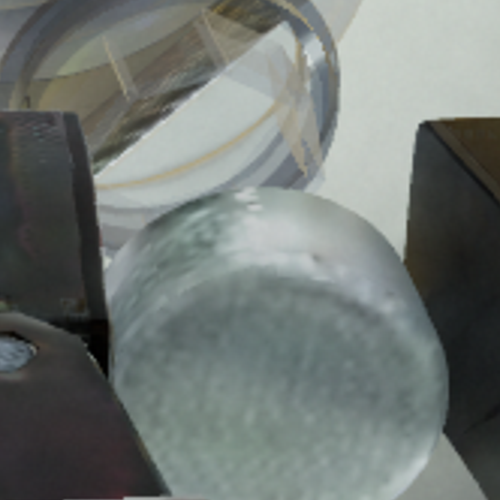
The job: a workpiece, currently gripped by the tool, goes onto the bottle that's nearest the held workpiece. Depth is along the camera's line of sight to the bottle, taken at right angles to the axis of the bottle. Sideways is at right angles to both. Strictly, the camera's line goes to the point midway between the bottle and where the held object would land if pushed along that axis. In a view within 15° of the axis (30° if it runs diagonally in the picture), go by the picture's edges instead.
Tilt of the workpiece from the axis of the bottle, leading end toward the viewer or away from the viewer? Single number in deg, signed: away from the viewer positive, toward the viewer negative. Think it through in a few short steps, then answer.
If it were straight, the workpiece would be seen about 44° from end-on
It's seen about 38° from end-on
Its back end leans 44 - 38 = 6° toward the viewer, so its leading end points away from the viewer
So: +6

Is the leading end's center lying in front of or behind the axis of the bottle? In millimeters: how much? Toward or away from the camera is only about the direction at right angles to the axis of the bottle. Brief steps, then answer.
Leading end at [250, 329], bottle at [195, 174]
Gap along the axis ≈ 8.3 mm
Pushed straight on, it lands at [220, 261]
Its miss has a component of 90.2 px away from the viewer
Scale that way ≈ 9.61 px/mm
Offset = 90.2 / 9.61 = 9.4 mm
So: Behind, 9.4 mm

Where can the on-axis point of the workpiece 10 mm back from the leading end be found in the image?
[276, 412]

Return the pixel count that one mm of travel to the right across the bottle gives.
12.8

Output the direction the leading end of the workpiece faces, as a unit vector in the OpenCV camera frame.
[0.00, -0.44, 0.90]
